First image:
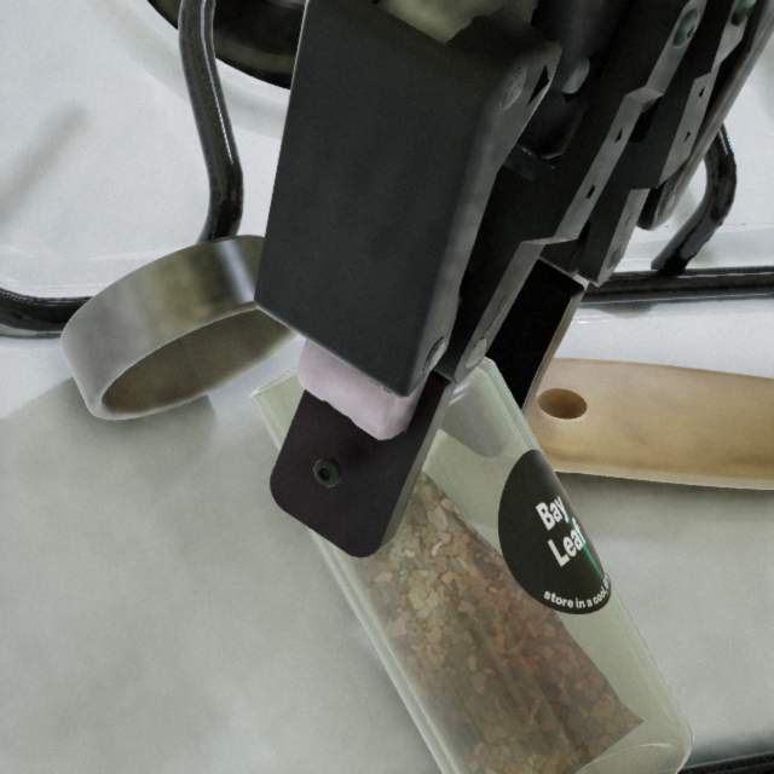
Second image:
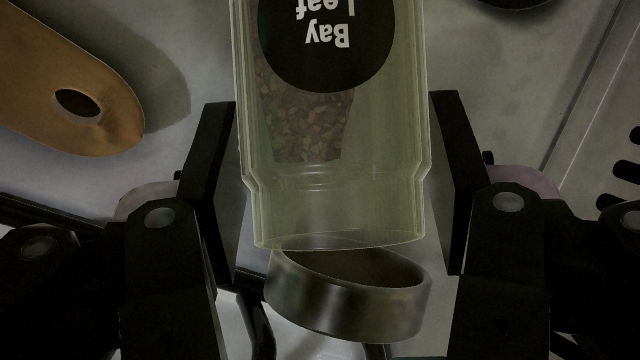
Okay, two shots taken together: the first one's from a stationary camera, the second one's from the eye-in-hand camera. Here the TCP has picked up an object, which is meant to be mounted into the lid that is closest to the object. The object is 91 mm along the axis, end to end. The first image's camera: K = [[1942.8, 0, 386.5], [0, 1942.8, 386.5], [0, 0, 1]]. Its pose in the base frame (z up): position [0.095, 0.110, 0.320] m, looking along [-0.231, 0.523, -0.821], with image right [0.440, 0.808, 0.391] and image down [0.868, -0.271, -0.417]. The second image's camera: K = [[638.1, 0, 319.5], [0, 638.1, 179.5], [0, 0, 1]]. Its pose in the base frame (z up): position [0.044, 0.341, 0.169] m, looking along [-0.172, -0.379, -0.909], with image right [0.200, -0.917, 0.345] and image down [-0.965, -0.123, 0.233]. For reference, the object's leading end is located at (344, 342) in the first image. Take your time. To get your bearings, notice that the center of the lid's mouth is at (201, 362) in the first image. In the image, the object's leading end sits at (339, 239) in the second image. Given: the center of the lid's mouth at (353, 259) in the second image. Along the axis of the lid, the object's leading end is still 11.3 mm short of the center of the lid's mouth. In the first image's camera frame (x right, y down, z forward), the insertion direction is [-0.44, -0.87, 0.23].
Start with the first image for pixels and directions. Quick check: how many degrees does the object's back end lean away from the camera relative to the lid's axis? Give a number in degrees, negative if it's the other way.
17

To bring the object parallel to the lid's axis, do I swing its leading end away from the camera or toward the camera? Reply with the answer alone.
Away

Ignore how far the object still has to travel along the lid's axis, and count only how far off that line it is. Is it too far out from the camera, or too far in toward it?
Too far in toward the camera, 11 mm.

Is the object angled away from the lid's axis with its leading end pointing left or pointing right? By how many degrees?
Left, 3°

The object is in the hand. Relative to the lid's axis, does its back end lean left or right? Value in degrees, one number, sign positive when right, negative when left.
3

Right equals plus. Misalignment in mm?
24 mm

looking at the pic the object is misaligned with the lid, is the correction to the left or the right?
to the left
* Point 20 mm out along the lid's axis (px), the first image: (248, 460)
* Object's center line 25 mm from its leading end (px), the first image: (413, 468)
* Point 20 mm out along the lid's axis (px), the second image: (368, 187)
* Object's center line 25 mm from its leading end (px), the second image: (332, 127)
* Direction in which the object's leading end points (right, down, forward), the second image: [0.06, 1.00, 0.02]
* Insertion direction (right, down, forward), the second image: [-0.20, 0.97, 0.17]
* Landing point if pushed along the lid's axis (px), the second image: (329, 286)
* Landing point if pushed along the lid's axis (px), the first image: (316, 286)
